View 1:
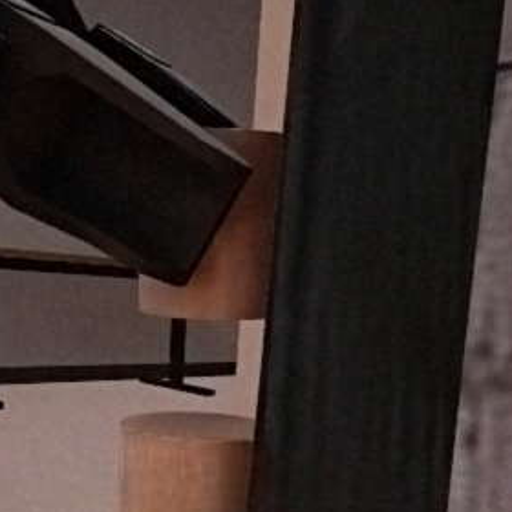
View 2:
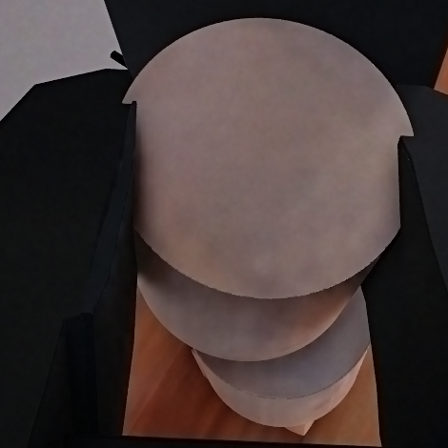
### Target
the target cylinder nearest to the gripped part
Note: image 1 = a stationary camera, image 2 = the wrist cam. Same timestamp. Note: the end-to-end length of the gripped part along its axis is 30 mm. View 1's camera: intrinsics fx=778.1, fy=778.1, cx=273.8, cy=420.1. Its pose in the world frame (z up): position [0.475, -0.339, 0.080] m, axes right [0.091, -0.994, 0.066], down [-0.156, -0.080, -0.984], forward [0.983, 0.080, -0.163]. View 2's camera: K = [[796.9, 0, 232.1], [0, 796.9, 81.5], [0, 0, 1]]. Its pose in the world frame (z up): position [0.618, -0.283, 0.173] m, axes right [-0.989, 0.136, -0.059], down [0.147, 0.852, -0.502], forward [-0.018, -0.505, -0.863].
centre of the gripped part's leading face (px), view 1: (218, 309)
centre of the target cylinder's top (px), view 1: (201, 424)
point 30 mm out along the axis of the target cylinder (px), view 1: (210, 257)
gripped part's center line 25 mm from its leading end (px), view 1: (219, 166)
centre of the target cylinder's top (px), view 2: (279, 294)
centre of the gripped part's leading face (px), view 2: (245, 243)
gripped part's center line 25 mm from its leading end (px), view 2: (261, 165)
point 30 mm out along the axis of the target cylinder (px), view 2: (277, 224)
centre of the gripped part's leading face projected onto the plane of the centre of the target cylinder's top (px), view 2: (252, 289)
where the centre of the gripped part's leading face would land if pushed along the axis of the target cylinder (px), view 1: (212, 421)
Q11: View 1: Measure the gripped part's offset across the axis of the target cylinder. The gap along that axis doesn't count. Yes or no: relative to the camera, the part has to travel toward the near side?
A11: Yes
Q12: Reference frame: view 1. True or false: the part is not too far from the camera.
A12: False
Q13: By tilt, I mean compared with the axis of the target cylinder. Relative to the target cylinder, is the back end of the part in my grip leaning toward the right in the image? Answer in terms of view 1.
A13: No
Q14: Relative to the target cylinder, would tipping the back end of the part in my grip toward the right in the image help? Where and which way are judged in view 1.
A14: Yes
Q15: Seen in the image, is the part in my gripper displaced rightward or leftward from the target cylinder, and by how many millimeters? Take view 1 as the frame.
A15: Rightward, 2.1 mm
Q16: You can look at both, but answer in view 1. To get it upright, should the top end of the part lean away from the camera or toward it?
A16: away
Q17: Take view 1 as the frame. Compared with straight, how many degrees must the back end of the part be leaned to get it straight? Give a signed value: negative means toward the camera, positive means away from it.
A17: +5.5°
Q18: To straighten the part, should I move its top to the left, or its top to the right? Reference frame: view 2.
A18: Top to the left
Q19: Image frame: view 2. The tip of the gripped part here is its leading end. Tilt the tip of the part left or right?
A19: Right
